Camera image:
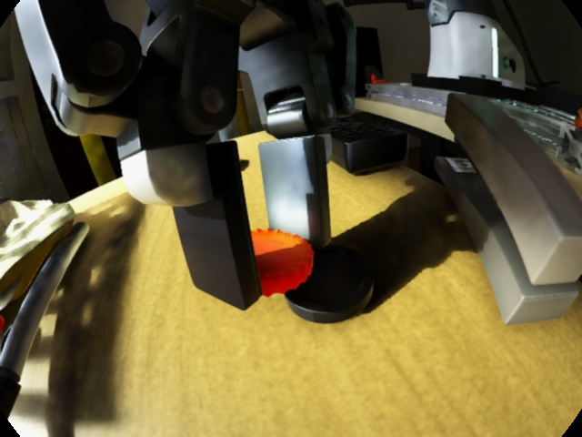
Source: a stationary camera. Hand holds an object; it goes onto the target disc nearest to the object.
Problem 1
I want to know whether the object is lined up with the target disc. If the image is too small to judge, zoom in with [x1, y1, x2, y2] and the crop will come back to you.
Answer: [150, 147, 440, 437]
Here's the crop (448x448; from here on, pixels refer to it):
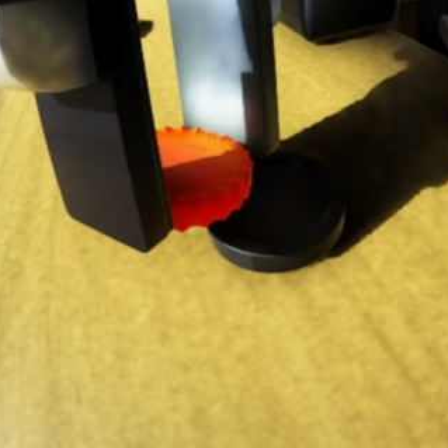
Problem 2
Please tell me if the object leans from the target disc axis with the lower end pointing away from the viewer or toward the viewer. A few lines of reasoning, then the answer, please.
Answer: If it were straight, the object would be seen about 49° from end-on
It's seen about 57° from end-on
Its top leans 57 - 49 = 8° away from the viewer, so its lower end points toward the viewer
Final answer: toward
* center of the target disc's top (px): (273, 196)
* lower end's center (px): (173, 184)
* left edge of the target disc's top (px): (201, 212)
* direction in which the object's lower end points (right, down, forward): [0.01, 0.93, 0.38]
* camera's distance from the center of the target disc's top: 8.2 cm
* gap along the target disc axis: 8.5 mm
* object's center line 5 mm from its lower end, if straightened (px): (167, 166)
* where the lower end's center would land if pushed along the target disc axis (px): (182, 211)
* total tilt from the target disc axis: 13°
